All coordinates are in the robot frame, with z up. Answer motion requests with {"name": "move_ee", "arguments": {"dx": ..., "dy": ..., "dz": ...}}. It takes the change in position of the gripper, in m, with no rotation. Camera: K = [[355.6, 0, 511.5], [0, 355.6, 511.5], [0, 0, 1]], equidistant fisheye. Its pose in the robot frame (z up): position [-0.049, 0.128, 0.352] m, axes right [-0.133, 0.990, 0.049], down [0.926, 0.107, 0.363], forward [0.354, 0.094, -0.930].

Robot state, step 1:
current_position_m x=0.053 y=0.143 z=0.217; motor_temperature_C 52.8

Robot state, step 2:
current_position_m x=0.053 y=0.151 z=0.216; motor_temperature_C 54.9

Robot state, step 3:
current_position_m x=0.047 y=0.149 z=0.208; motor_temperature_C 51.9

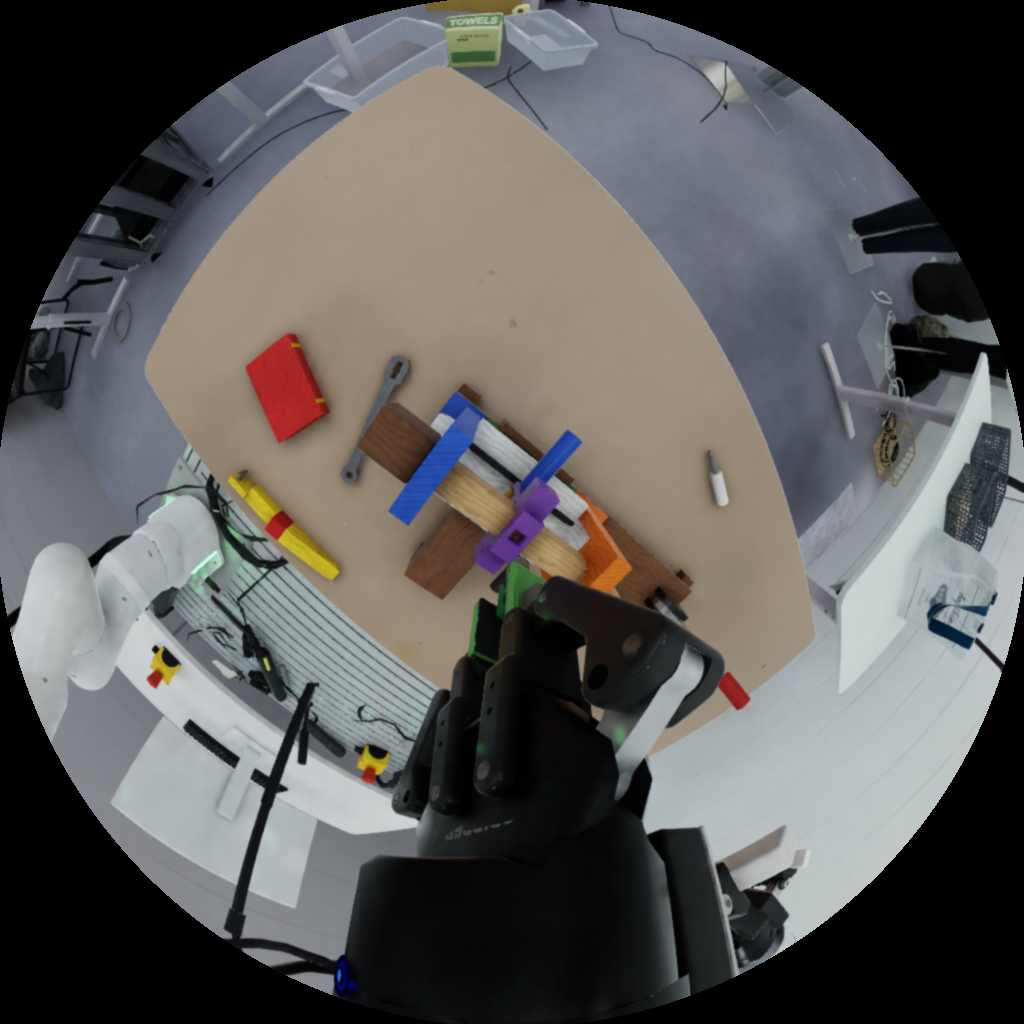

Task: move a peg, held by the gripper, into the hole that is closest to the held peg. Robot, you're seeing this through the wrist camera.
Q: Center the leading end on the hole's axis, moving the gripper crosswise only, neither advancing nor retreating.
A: {"name": "move_ee", "arguments": {"dx": 0.000, "dy": 0.000, "dz": 0.000}}
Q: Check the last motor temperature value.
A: 51.9 C
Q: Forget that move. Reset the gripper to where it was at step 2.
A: {"name": "move_ee", "arguments": {"dx": 0.006, "dy": 0.002, "dz": 0.008}}
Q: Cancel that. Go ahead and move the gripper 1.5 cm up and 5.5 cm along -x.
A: {"name": "move_ee", "arguments": {"dx": -0.055, "dy": 0.000, "dz": 0.015}}
